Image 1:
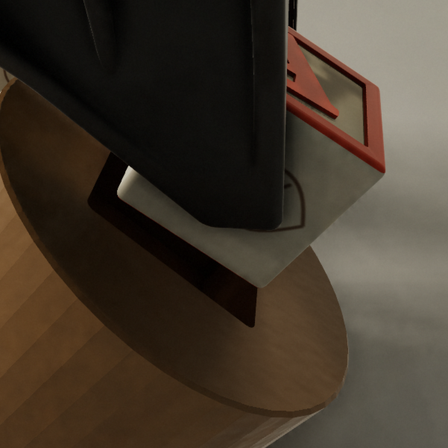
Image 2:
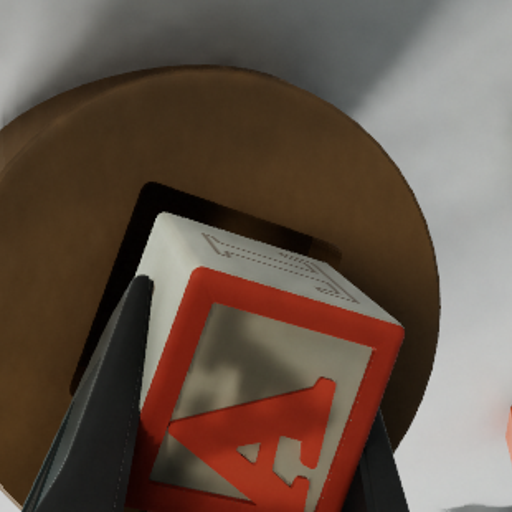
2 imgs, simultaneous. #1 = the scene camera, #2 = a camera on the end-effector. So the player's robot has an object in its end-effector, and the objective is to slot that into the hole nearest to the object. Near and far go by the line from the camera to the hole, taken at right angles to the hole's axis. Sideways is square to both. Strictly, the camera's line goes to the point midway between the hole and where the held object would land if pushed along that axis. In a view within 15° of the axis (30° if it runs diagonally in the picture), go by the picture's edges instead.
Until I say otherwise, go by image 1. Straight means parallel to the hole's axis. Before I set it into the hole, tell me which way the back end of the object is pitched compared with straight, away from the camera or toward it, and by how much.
Toward the camera by 6.1°
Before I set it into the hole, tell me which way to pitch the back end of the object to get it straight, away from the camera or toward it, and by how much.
Away from the camera by 6.1°
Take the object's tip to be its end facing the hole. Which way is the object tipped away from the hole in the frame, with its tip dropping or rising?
dropping
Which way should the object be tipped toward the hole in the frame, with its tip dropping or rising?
rising
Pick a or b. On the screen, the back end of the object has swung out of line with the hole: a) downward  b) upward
b
